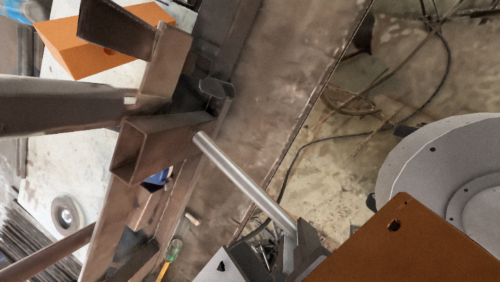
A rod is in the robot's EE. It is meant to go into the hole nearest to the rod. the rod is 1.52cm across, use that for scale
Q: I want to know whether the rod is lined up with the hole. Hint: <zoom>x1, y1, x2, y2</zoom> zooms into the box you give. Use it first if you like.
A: <zoom>80, 20, 270, 210</zoom>
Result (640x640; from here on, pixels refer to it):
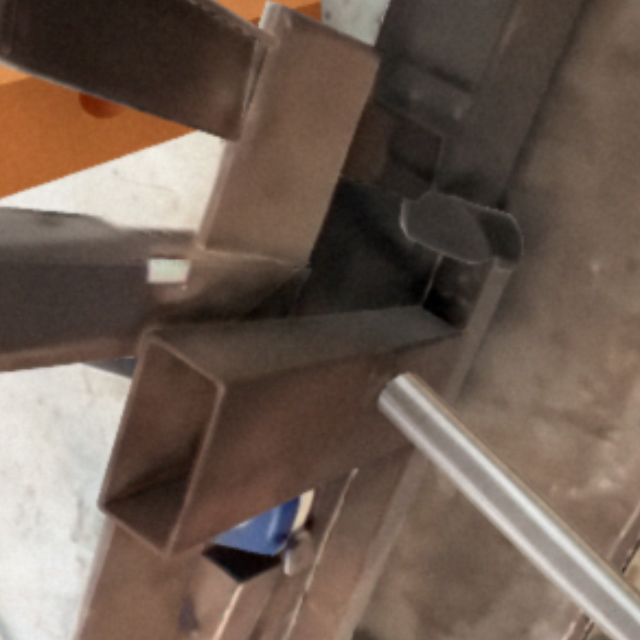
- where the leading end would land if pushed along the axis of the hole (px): (112, 111)

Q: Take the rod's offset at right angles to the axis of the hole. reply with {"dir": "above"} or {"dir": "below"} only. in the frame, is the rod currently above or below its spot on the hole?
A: {"dir": "below"}

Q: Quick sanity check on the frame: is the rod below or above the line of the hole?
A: Below

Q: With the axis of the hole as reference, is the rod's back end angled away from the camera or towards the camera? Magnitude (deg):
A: 10.8° towards

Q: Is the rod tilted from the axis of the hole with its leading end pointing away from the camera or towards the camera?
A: away

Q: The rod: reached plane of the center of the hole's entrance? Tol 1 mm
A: no

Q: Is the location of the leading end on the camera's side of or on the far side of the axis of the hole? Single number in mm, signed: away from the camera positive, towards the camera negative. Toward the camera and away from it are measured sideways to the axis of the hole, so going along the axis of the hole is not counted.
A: 5.9

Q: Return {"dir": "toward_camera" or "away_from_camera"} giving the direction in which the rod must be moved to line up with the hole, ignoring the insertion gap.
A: {"dir": "toward_camera"}
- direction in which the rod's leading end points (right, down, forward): [-0.71, -0.62, 0.33]
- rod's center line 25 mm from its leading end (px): (449, 442)
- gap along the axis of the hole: 140.1 mm
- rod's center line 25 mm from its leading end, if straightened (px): (453, 446)
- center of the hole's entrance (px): (106, 95)
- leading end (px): (396, 390)
